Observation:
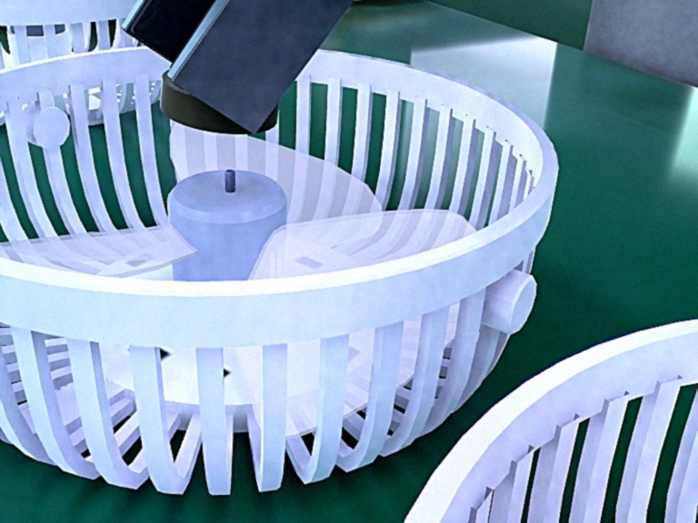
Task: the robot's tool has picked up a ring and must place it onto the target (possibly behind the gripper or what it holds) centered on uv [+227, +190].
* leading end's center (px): x=219, y=113
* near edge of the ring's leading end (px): x=220, y=133
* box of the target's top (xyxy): [170, 168, 284, 215]
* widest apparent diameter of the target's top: 114 px
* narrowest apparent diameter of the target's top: 46 px
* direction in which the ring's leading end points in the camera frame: [-0.17, 0.87, 0.47]
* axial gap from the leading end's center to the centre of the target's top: 19.9 mm
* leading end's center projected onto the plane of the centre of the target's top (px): x=222, y=187
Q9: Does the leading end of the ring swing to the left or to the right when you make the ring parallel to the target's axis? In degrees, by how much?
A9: right, 7°
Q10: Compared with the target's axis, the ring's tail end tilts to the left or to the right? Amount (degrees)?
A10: right, 7°
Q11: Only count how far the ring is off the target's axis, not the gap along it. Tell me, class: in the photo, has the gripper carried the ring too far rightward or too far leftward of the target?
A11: It has carried it too far leftward.
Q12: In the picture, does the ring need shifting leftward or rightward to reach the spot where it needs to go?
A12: It needs shifting rightward.
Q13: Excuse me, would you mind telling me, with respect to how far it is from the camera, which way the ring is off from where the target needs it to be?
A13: Too far from the camera
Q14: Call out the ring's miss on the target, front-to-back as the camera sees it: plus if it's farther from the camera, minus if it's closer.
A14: +2.0 mm
